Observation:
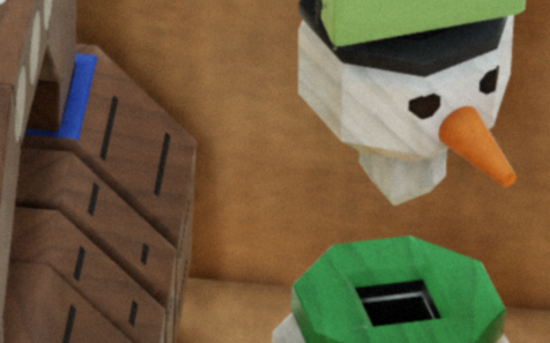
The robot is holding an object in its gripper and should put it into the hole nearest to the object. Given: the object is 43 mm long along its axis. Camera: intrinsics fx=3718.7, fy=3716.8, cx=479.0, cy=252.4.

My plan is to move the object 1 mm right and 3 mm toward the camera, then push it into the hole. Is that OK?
Not yet. Swing the object's back end 9° away from the camera, pivoting on its bottom. Roll it 16° clockwise, as seen from its back end. Then make that move, and push it straight in.

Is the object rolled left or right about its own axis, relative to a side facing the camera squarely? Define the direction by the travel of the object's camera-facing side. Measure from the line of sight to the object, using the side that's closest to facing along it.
right

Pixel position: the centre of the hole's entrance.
x=399, y=295

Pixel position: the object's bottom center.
x=401, y=186

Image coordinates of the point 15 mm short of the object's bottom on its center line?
x=404, y=95

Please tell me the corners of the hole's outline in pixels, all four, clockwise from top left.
x=348, y=276, x=426, y=267, x=450, y=314, x=371, y=324

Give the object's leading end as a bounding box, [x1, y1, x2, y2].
[364, 161, 438, 211]

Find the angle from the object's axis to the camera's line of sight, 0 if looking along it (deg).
47

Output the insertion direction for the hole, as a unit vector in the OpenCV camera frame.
[-0.08, 0.81, 0.58]

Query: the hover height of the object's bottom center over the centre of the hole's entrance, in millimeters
15

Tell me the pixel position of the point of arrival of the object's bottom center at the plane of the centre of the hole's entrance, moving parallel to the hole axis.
x=394, y=282

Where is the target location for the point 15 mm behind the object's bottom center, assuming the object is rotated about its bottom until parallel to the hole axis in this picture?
x=409, y=85

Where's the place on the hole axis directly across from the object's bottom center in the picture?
x=406, y=199
